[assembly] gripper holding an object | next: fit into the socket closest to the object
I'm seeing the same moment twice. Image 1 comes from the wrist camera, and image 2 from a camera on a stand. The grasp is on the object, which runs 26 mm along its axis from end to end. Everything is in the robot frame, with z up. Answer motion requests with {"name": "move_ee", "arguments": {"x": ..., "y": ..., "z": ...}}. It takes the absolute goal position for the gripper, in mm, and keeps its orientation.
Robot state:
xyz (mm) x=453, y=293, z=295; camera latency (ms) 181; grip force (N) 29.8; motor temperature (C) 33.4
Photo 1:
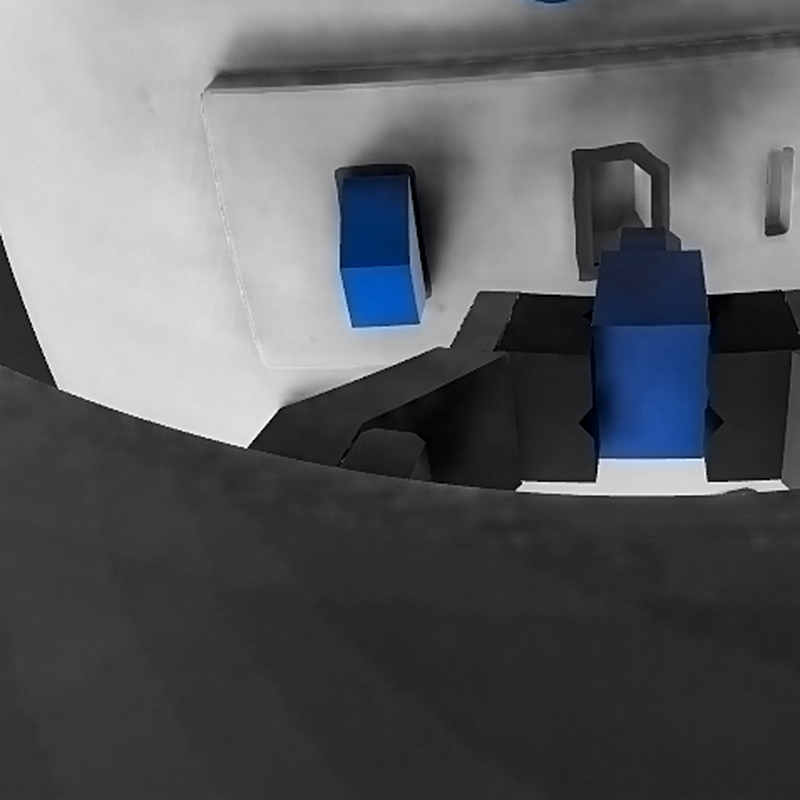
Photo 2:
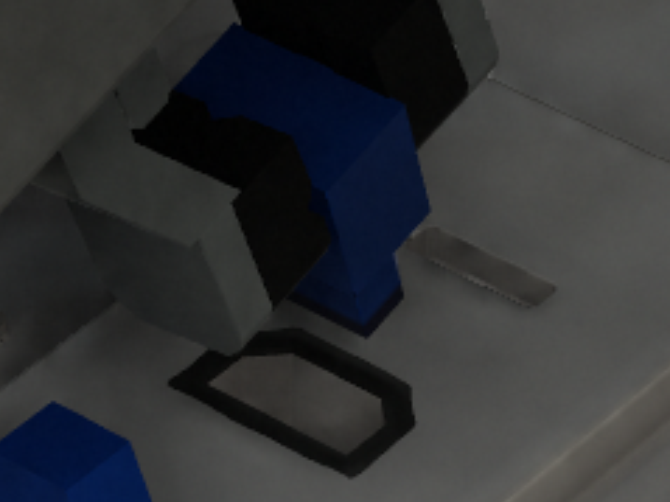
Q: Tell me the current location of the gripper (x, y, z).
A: x=453, y=293, z=295
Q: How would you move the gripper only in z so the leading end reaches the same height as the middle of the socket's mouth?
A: {"name": "move_ee", "arguments": {"x": 453, "y": 293, "z": 279}}
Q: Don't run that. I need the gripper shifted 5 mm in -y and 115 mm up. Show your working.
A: Now at x=453, y=293, z=295
Move by x=0, y=-5, z=115
x: 453 + 0 = 453
y: 293 - 5 = 288
z: 295 + 115 = 410
=> {"name": "move_ee", "arguments": {"x": 453, "y": 288, "z": 410}}
